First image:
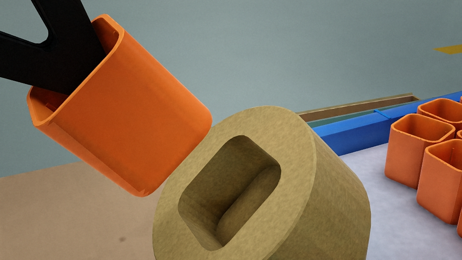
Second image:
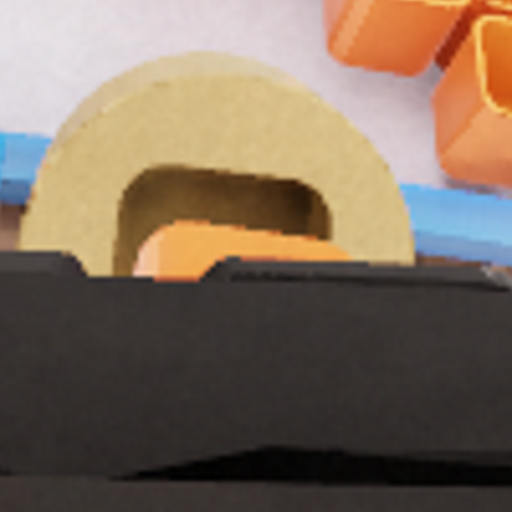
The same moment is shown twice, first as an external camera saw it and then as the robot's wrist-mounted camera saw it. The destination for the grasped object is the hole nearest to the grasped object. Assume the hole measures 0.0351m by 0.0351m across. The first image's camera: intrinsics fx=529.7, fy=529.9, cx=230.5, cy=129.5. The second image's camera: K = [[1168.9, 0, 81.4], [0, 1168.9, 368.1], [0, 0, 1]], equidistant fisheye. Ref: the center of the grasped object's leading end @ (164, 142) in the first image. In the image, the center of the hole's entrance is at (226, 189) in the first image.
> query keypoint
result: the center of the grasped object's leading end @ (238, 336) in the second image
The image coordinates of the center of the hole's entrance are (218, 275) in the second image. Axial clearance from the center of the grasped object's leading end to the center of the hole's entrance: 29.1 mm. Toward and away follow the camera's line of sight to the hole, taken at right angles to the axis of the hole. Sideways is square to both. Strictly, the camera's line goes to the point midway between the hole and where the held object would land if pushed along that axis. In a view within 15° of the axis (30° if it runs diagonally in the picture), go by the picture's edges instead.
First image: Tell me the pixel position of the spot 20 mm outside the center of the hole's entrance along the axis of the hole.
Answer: (185, 157)

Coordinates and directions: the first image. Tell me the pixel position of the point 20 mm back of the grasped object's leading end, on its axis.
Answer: (114, 101)

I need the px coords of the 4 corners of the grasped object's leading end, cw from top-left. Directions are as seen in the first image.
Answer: (183, 87), (222, 122), (142, 208), (115, 159)

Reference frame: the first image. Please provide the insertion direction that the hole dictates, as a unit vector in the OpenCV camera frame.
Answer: [0.61, 0.55, 0.57]

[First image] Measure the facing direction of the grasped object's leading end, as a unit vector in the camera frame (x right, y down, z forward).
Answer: [0.61, 0.57, 0.55]

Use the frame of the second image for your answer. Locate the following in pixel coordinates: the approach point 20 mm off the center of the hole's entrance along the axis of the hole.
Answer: (229, 313)

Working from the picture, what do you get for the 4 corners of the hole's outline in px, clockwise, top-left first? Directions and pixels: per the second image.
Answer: (124, 158), (339, 185), (304, 385), (100, 363)

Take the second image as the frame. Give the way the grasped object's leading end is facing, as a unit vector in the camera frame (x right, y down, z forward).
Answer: [0.05, -0.34, 0.94]

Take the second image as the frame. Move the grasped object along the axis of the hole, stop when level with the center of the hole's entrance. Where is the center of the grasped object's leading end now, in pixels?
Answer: (221, 277)

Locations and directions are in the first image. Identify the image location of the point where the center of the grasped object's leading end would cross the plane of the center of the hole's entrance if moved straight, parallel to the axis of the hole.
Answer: (226, 190)

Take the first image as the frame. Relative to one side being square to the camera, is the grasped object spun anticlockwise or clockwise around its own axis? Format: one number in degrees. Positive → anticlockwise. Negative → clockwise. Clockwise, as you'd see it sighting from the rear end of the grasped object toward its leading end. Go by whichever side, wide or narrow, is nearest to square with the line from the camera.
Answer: -6

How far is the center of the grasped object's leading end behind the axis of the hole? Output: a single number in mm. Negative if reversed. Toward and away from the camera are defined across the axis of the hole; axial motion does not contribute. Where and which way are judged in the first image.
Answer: -0.6

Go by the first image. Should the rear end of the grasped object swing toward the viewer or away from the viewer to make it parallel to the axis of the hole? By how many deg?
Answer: 1 degree toward

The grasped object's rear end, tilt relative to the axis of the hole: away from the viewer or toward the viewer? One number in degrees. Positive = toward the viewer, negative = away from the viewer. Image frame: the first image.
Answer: -1

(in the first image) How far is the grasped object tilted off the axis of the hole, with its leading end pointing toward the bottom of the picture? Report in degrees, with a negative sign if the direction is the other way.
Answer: 1

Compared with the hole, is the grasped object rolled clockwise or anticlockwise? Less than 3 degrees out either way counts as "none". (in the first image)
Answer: none
